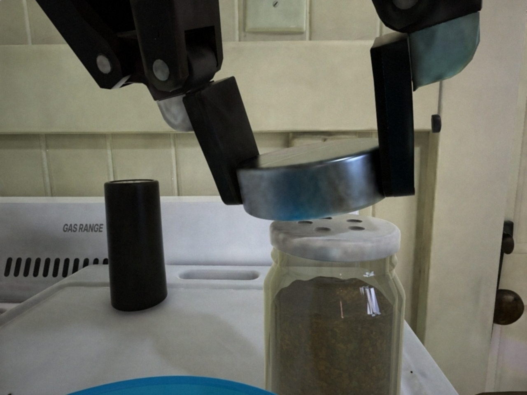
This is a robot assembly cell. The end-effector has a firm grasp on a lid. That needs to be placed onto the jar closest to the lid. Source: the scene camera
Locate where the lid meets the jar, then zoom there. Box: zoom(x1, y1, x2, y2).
zoom(180, 50, 470, 340)
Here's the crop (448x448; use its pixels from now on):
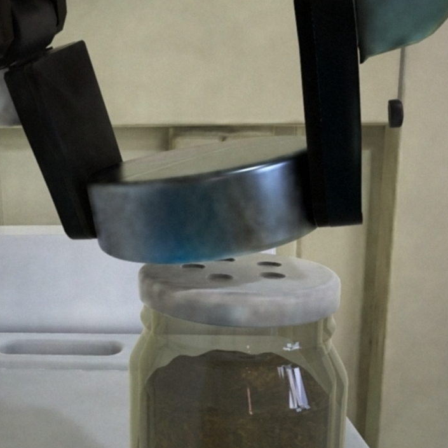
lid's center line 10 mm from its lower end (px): (200, 176)
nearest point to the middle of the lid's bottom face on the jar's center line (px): (235, 226)
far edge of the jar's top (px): (232, 250)
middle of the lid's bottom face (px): (207, 225)
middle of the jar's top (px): (234, 268)
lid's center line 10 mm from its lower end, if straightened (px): (208, 175)

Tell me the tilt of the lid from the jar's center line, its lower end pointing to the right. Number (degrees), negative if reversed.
8

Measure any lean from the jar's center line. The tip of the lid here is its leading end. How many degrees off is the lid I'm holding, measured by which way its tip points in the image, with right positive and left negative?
8°
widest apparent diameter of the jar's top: 202 px
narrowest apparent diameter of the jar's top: 44 px

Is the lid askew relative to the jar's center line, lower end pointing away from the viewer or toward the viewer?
away

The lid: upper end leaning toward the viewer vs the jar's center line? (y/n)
yes

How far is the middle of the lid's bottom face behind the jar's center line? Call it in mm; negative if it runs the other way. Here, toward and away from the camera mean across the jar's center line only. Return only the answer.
1.6

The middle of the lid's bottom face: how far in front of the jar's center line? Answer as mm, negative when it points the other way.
-1.6
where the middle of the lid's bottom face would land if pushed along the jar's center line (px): (207, 265)

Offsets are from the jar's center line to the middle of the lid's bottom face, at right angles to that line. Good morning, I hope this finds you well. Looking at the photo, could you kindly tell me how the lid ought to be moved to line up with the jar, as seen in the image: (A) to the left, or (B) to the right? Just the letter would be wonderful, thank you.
B

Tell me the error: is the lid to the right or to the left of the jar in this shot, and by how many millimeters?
To the left, 5.4 millimeters
